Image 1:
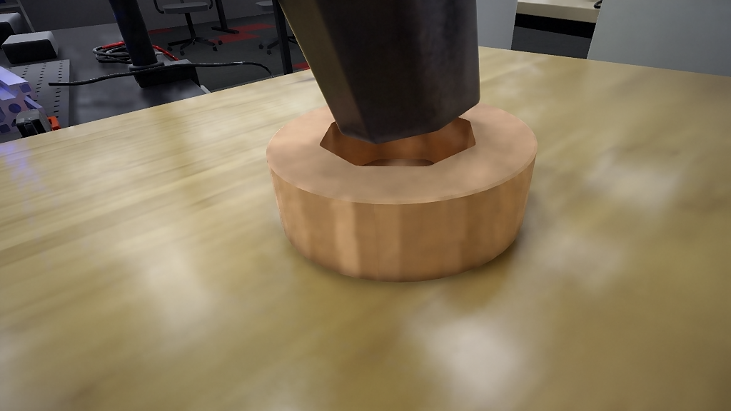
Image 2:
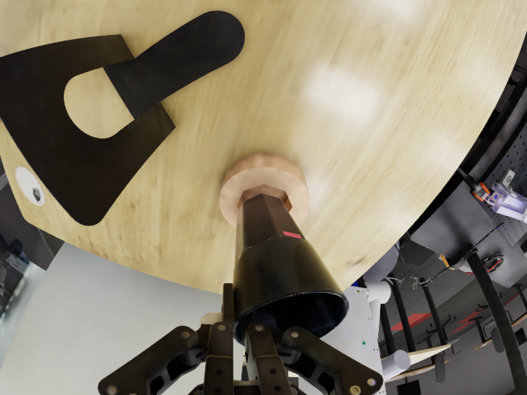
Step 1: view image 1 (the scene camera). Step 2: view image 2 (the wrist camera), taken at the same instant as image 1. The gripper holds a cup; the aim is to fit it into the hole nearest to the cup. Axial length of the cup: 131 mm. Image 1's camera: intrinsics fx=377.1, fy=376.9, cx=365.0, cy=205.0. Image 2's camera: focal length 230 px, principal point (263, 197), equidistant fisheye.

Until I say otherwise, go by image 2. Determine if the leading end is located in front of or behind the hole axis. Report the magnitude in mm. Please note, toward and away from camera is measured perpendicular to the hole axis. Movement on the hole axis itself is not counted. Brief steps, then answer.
Image 2: leading end at (261, 214), hole at (264, 206)
Image 1: leading end at (408, 109), hole at (397, 132)
Let g be the gap along the axis, d the offset away from image 2's camera, and s the offset to the right in image 2
s ≈ -2.5 mm
In image 2 it looks 8.6 mm out along the axis: 0.65 g + 0.76 d + 0.01 s = 8.6
In image 1 it looks 8.3 mm out along the axis: 0.93 g + 0.33 d + 0.18 s = 8.3
Solving: g = 7.7 mm, d = 4.7 mm
So: Behind, 4.7 mm
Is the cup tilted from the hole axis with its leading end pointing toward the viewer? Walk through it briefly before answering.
If it were straight, the cup would be seen about 43° from end-on
It's seen about 35° from end-on
Its tail end leans 43 - 35 = 8° toward the viewer, so its leading end points away from the viewer
So: No
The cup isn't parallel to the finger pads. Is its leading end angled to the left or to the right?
Left
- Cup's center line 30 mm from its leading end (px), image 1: (387, 25)
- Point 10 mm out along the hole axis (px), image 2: (264, 213)
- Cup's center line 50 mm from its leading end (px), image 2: (270, 246)
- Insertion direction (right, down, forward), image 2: [0.02, -0.62, 0.78]
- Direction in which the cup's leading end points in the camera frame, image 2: [-0.16, -0.49, 0.86]
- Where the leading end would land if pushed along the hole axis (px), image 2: (262, 209)
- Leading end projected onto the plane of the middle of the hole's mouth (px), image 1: (408, 129)
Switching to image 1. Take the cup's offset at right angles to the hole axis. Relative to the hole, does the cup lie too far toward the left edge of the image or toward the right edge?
It lies too far toward the right edge.
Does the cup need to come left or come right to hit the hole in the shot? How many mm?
Left, 4.4 mm
